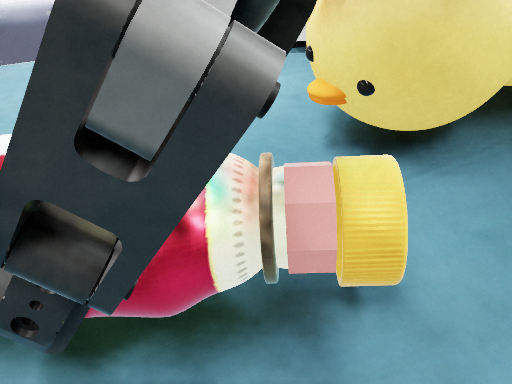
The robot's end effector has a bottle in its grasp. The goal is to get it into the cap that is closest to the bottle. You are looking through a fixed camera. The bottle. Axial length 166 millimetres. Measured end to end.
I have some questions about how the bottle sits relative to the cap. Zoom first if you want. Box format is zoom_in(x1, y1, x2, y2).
zoom_in(110, 110, 380, 380)
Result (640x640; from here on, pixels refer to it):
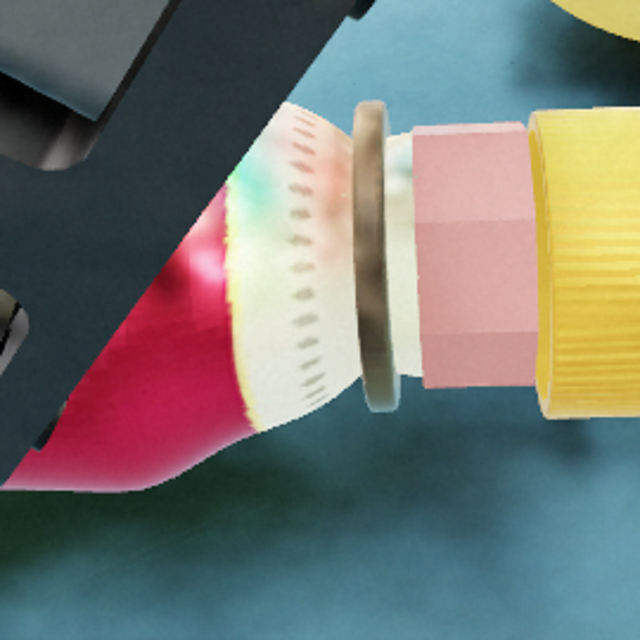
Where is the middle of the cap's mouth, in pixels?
(536, 263)
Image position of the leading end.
(528, 249)
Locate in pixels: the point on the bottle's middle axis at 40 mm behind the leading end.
(191, 263)
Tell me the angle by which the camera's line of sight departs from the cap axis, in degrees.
85.3°
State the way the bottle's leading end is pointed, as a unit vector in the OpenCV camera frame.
[1.00, -0.04, -0.08]
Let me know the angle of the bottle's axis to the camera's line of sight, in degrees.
86.3°
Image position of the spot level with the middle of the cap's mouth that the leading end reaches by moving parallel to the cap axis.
(539, 249)
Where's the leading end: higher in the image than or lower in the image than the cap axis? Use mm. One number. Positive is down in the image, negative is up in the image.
-2
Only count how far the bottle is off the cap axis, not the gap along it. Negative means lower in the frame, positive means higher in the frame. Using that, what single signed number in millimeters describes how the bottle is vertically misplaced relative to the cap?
+2 mm
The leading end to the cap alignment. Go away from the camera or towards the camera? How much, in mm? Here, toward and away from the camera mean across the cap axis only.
Unclear from this view: somewhere between 7 mm towards and 8 mm away. I'd look again from closer, or from another side.
